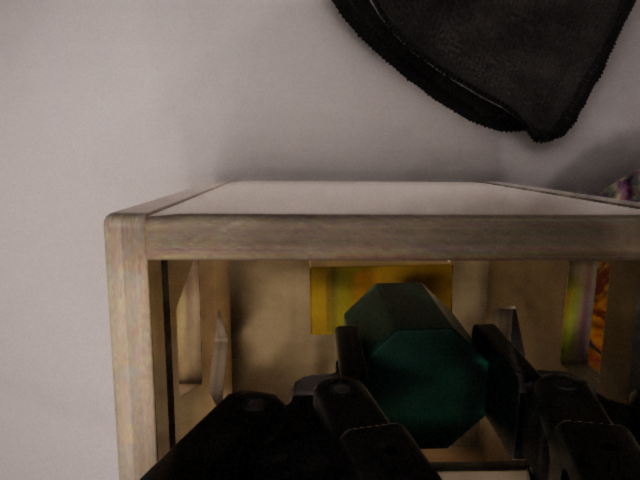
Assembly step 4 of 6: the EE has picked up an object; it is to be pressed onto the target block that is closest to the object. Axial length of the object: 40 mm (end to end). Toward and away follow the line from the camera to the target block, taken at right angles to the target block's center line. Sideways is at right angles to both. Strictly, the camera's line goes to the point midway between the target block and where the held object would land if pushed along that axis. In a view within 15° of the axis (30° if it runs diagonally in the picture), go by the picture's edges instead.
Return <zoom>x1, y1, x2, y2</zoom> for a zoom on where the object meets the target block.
<zoom>250, 170, 550, 470</zoom>
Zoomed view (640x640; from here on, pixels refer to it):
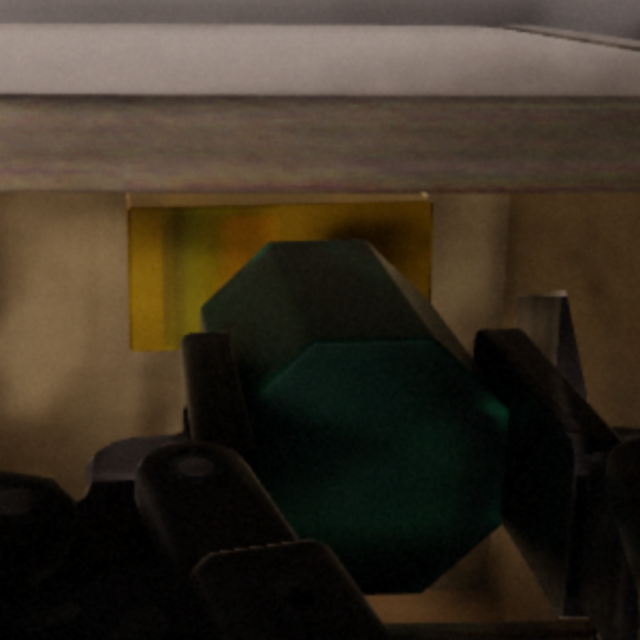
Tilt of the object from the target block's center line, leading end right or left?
right
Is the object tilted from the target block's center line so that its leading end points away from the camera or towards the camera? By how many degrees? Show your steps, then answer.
If it were straight, the object would be seen about 21° from end-on
It's seen about 25° from end-on
Its rear end leans 25 - 21 = 4° away from the camera, so its leading end points towards the camera
Answer: 4 deg towards
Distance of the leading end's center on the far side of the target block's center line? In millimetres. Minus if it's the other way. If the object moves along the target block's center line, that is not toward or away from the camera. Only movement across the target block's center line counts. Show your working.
Leading end at [313, 346], target block at [281, 277]
Gap along the axis ≈ 34.7 mm
Pushed straight on, it lands at [282, 287]
Its miss has a component of 9.8 px away from the camera
Scale that way ≈ 4.99 px/mm
Offset = 9.8 / 4.99 = 2.0 mm
Answer: 2.0
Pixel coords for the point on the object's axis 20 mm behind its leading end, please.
[335, 401]
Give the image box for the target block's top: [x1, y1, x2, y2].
[126, 200, 435, 353]
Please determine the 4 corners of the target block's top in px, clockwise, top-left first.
[126, 206], [435, 200], [431, 346], [129, 353]
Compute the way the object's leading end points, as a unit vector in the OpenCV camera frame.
[-0.03, -0.24, 0.97]
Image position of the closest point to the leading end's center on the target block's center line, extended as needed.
[311, 334]
